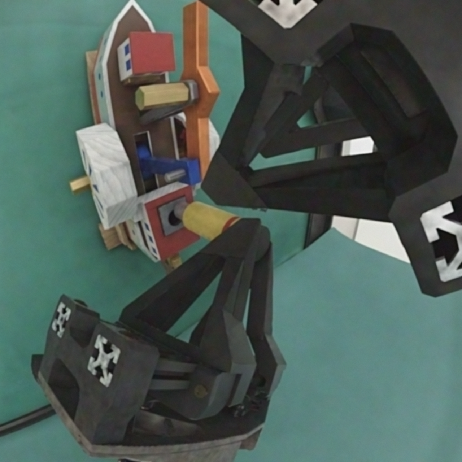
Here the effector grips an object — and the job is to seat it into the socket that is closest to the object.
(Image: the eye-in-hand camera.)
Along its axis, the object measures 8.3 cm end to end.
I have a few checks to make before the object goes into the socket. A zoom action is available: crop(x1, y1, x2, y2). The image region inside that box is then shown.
crop(140, 160, 240, 260)
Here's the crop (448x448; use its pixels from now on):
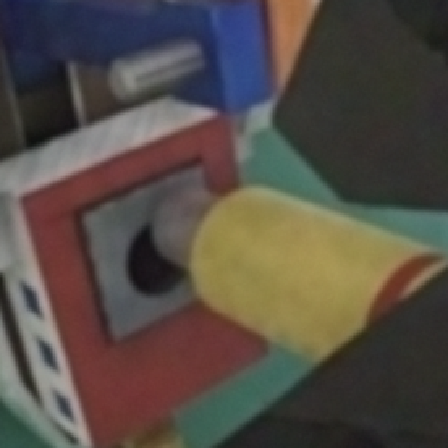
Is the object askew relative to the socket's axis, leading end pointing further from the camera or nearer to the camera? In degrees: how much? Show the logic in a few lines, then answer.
If it were straight, the object would be seen about 37° from end-on
It's seen about 36° from end-on
Its back end leans 37 - 36 = 1° nearer to the camera, so its leading end points further from the camera
Answer: Further, 1 degree
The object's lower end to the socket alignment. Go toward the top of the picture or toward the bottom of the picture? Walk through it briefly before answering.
Leading end at (178, 221), socket at (159, 258)
Gap along the axis ≈ 0.8 mm
Pushed straight in, it lands at (175, 220)
Its miss has a component of 40.6 px toward the top of the picture
Scale that way ≈ 5.47 px/mm
Offset = 40.6 / 5.47 = 7.4 mm
Answer: Down
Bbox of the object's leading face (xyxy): [148, 187, 206, 255]
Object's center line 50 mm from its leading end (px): (361, 302)
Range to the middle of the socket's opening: 19.2 cm
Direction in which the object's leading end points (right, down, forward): [-0.70, -0.30, 0.65]
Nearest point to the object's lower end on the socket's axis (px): (162, 259)
